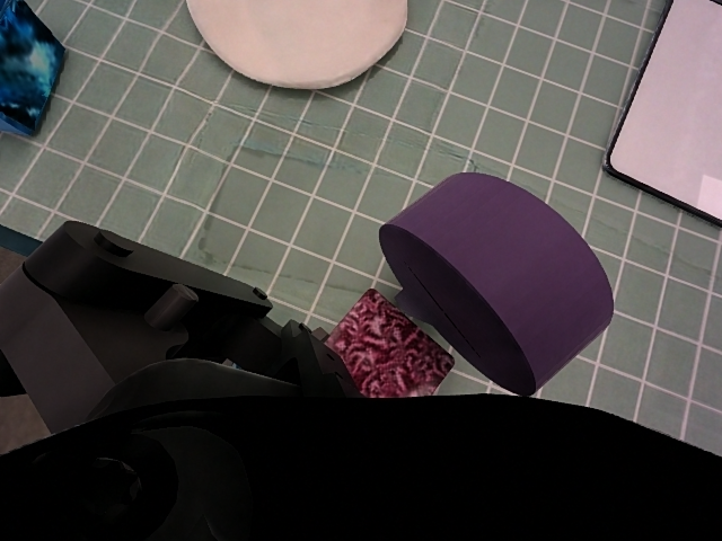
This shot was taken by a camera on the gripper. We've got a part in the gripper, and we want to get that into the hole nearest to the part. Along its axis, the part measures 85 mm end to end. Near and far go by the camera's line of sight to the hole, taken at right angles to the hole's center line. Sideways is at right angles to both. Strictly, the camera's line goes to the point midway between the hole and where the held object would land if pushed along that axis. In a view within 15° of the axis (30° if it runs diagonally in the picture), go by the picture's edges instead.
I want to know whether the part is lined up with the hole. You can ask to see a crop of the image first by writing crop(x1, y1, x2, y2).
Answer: crop(260, 170, 490, 400)
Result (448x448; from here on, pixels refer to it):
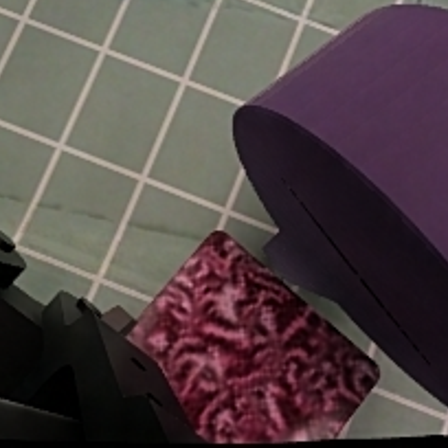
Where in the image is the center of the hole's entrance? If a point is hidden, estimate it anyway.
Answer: (352, 269)
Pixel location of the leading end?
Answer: (300, 296)
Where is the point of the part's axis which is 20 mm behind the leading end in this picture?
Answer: (249, 358)
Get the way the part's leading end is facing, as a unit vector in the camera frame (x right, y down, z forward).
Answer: [0.65, -0.75, 0.12]
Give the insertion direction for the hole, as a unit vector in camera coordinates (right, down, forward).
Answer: [0.79, -0.60, 0.11]
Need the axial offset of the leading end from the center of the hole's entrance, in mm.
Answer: 11.6
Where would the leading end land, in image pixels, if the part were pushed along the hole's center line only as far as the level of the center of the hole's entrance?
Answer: (334, 268)
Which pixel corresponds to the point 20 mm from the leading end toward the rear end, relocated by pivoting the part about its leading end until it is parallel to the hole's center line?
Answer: (238, 346)
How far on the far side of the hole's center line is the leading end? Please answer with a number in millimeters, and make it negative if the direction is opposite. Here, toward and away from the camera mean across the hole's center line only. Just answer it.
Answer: 14.2
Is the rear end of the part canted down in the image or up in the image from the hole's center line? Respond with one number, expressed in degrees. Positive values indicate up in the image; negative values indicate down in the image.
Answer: -11
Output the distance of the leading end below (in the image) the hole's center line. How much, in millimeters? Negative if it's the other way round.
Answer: -2.7
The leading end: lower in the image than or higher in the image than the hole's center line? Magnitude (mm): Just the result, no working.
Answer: 2.7 mm higher
